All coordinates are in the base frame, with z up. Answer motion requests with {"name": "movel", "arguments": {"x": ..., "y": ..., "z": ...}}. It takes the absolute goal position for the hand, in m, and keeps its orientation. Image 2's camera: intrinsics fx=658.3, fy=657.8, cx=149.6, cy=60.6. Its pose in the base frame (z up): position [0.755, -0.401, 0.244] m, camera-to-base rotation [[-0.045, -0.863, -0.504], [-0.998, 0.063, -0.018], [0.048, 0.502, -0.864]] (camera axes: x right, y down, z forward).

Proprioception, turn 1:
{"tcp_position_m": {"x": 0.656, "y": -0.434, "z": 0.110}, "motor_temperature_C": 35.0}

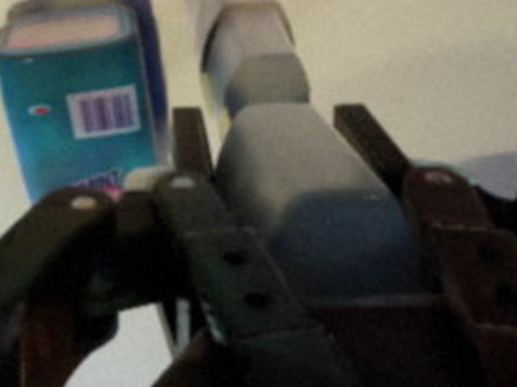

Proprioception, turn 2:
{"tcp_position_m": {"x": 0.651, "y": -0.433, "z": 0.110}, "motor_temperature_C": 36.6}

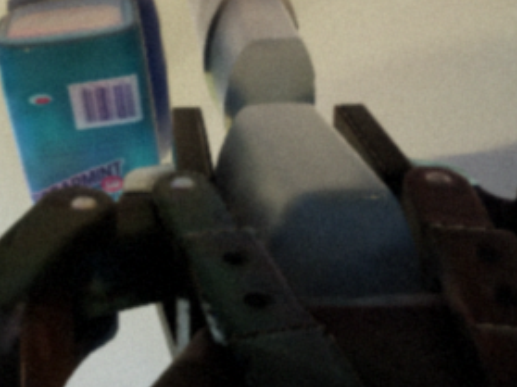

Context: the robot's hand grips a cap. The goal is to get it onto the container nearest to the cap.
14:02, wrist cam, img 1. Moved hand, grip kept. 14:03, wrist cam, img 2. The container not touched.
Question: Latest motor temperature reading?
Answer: 36.6 C

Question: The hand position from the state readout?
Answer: {"x": 0.651, "y": -0.433, "z": 0.110}

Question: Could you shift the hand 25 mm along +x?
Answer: {"name": "movel", "arguments": {"x": 0.676, "y": -0.433, "z": 0.110}}

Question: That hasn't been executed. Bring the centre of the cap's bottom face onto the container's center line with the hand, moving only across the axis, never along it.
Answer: {"name": "movel", "arguments": {"x": 0.654, "y": -0.439, "z": 0.110}}
